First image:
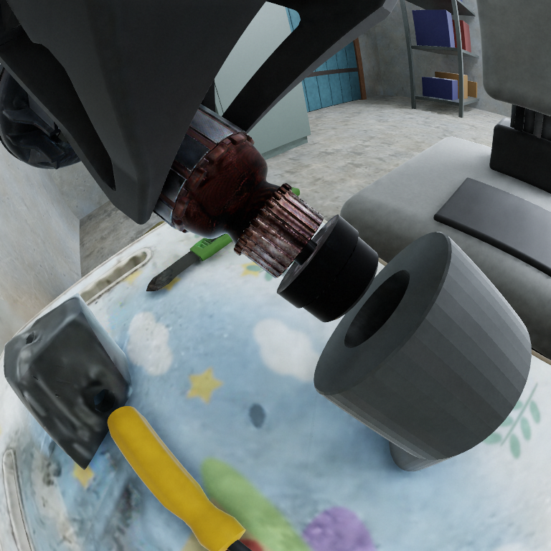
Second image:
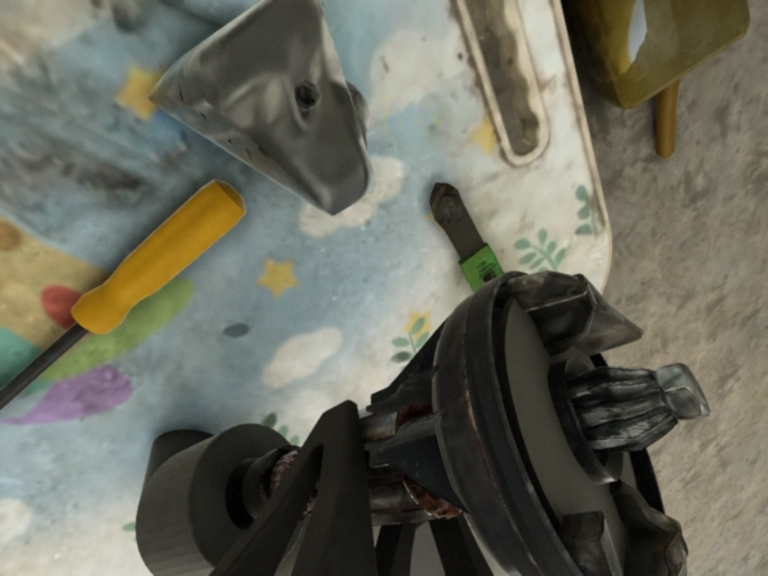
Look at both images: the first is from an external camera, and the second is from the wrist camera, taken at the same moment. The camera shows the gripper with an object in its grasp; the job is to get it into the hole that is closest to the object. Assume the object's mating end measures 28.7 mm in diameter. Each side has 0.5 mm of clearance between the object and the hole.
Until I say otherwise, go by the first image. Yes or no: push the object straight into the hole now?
No. Tilt the object's back end 9.0 degrees farther from the camera, pivoting on its leading end. Then slide it straight in.
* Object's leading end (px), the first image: [350, 288]
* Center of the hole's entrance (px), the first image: [375, 308]
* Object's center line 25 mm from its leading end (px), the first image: [284, 236]
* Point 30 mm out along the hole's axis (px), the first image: [299, 246]
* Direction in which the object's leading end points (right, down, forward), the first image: [0.79, 0.60, 0.08]
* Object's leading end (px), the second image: [270, 487]
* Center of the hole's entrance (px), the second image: [255, 493]
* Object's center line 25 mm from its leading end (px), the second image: [302, 480]
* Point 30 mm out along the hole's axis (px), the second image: [301, 478]
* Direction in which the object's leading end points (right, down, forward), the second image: [-0.69, 0.42, 0.60]
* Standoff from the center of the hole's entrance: 10.1 mm
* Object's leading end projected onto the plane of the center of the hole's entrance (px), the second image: [255, 492]
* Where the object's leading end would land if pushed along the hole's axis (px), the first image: [375, 308]
